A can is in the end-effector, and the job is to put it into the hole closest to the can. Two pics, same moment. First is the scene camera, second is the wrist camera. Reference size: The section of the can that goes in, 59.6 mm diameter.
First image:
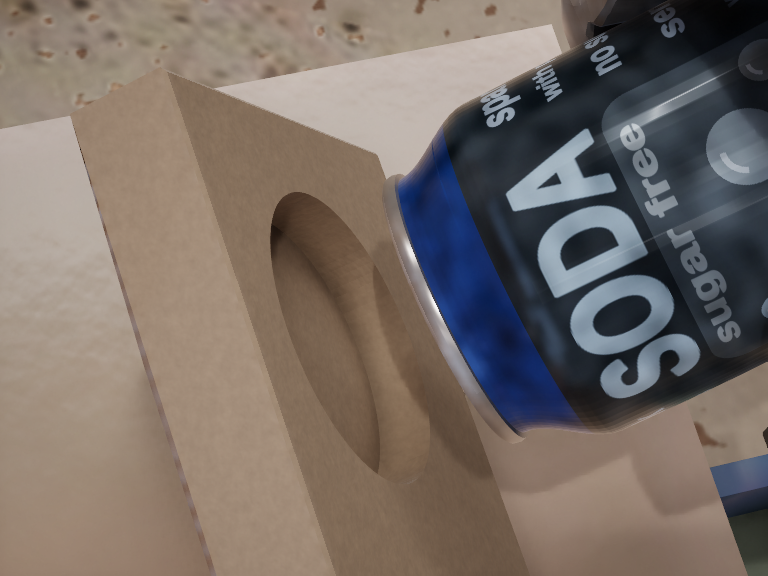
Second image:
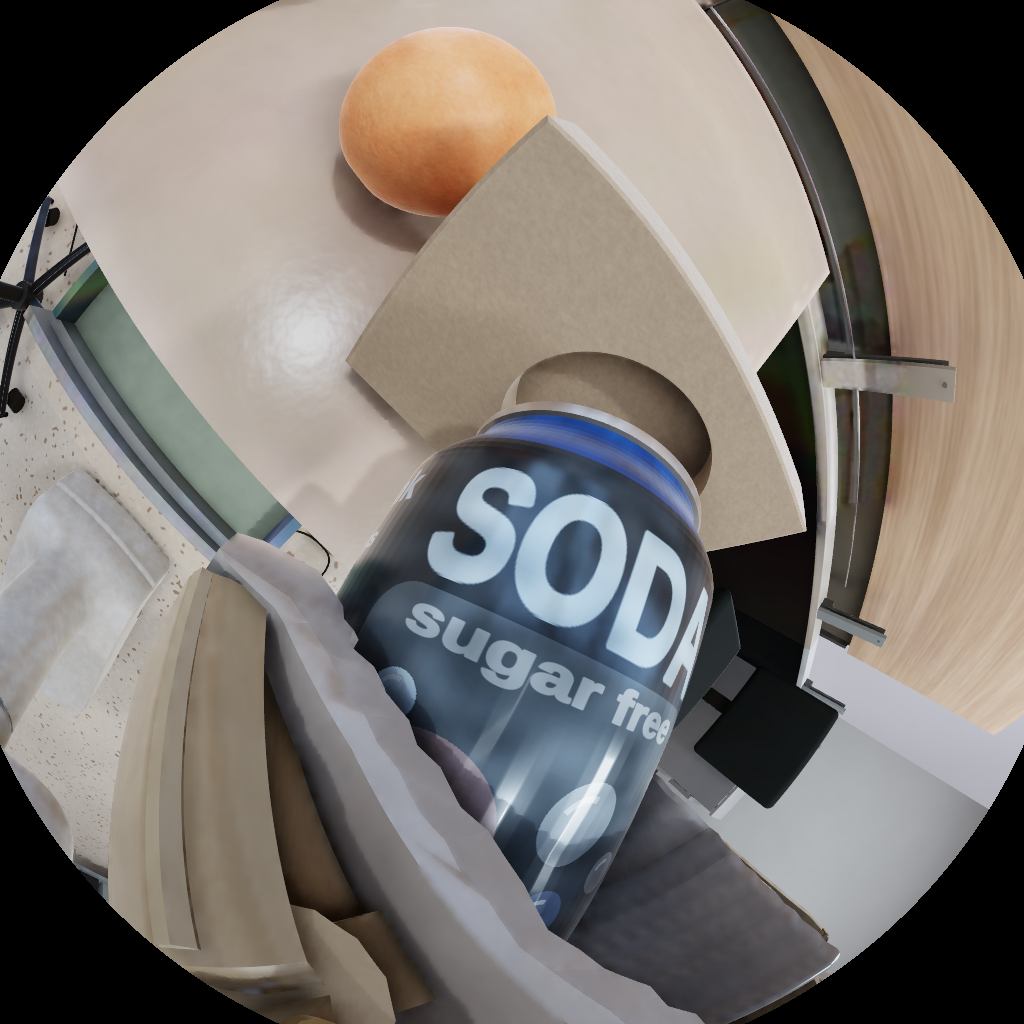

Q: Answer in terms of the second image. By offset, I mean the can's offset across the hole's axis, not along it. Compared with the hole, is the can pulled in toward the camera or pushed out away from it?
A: Pulled in
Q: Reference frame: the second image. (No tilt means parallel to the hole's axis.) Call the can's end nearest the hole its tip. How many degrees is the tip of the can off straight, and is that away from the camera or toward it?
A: 8°, toward the camera
